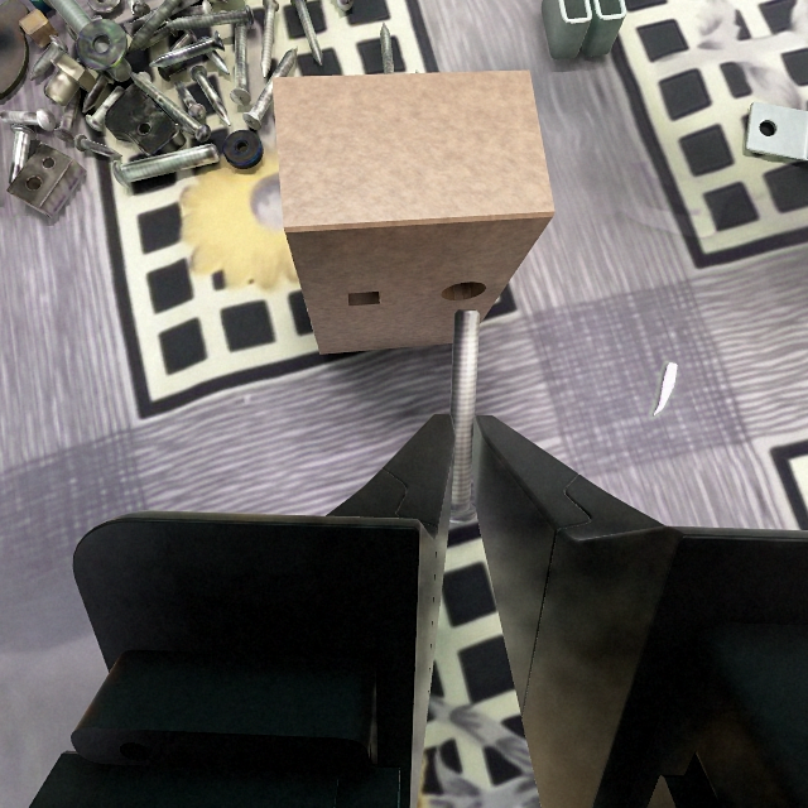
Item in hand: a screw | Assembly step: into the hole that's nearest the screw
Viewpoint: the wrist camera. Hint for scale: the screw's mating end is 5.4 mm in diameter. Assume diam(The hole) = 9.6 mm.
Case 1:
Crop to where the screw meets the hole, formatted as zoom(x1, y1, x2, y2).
zoom(330, 240, 550, 460)
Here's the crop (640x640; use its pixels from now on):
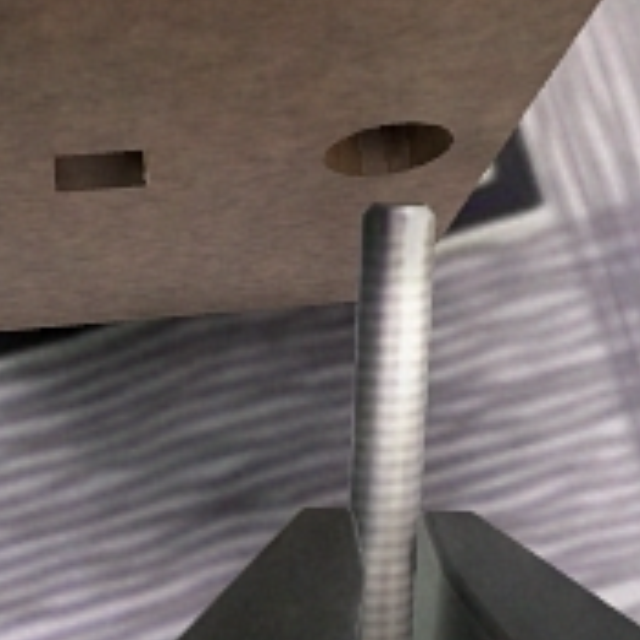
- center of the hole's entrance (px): [388, 150]
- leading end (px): [398, 204]
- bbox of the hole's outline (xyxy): [322, 122, 454, 175]
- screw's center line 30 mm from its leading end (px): [380, 593]
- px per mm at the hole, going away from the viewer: 5.1
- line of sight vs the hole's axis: 68°
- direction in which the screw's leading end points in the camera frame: [0.02, -0.97, -0.24]
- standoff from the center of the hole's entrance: 4.2 mm
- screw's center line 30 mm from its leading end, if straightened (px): [456, 611]
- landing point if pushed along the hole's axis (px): [391, 150]
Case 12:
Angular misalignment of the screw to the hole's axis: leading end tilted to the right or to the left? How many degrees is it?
right, 11°
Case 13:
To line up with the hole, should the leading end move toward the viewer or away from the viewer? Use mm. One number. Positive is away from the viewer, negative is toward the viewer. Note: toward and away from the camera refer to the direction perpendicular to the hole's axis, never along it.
-0.1
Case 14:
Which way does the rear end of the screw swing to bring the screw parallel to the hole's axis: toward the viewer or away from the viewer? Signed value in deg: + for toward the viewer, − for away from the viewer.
+23
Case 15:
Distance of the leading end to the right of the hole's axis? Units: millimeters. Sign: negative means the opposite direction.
+0.2
